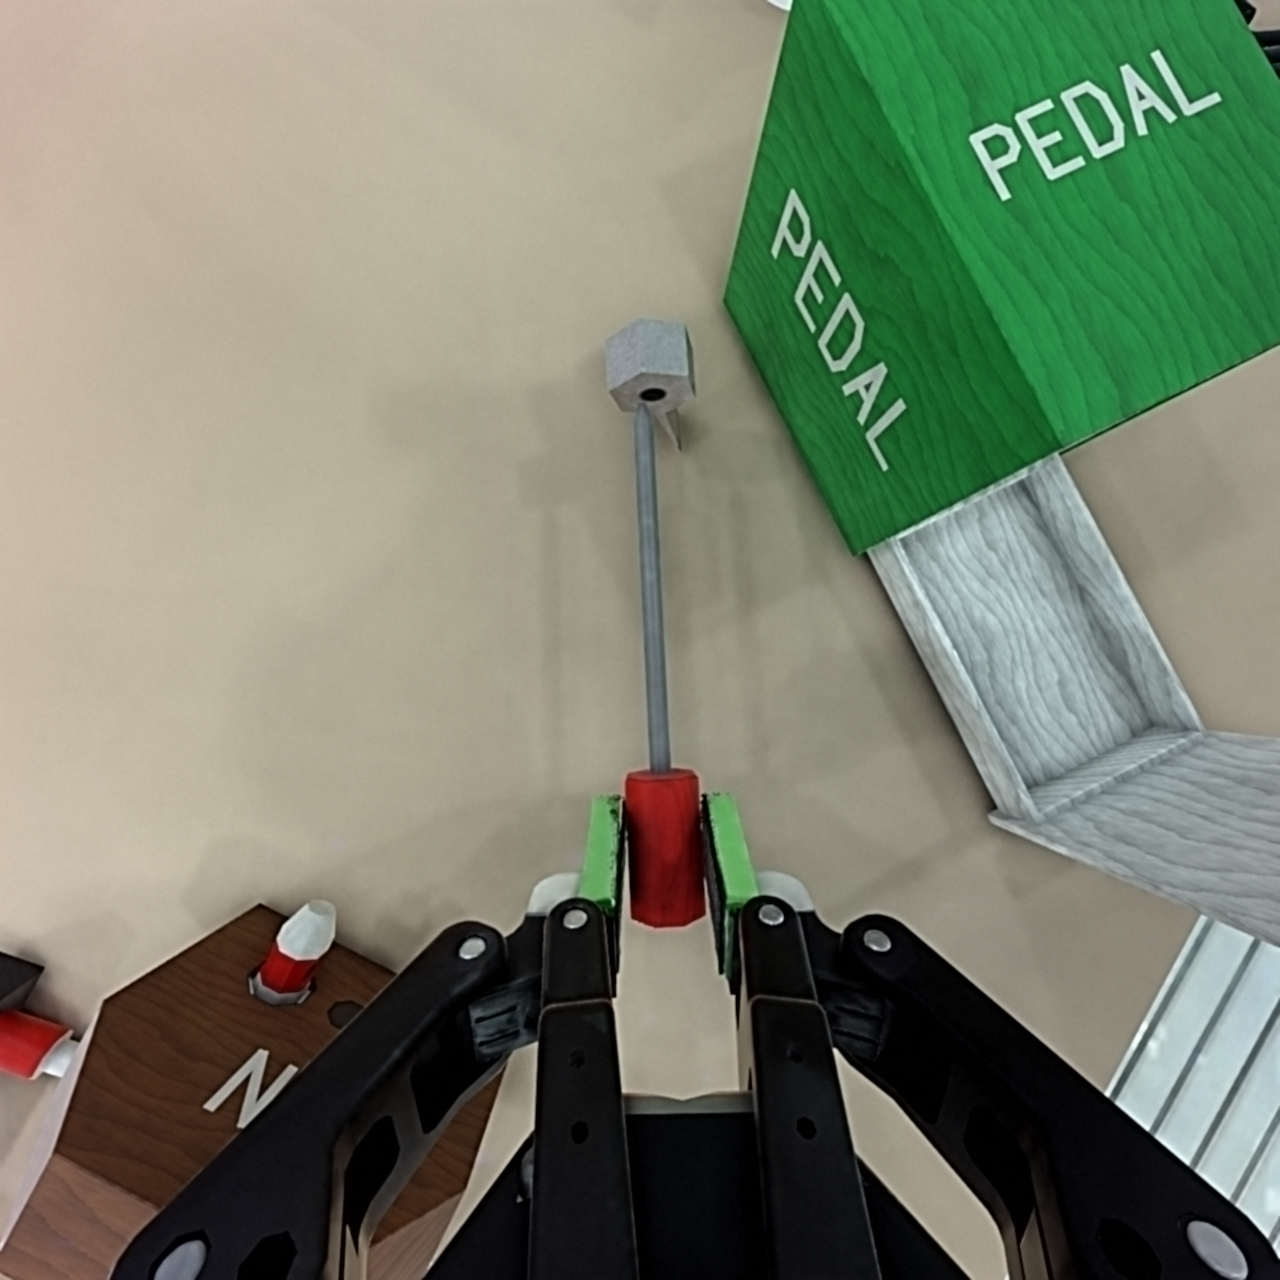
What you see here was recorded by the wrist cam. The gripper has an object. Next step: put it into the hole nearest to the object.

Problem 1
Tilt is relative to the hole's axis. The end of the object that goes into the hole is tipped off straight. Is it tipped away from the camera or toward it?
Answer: away
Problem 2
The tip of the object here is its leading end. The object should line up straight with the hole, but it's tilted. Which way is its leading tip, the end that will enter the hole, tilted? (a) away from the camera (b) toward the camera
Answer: a
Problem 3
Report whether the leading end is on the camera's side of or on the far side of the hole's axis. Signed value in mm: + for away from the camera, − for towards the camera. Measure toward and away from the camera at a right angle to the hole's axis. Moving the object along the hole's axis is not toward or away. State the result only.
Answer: -2.0
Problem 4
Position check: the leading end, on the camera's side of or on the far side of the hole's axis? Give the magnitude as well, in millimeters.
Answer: 2.0 mm to the camera's side
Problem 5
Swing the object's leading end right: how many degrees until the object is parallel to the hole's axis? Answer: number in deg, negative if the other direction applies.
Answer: -1
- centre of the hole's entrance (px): (652, 394)
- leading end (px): (642, 403)
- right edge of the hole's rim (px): (664, 393)
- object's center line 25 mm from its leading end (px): (646, 486)
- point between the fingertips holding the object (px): (663, 830)
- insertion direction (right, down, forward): [-0.06, -1.00, 0.05]
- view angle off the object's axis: 62°
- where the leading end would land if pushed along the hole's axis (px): (641, 392)
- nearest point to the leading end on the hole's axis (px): (653, 405)
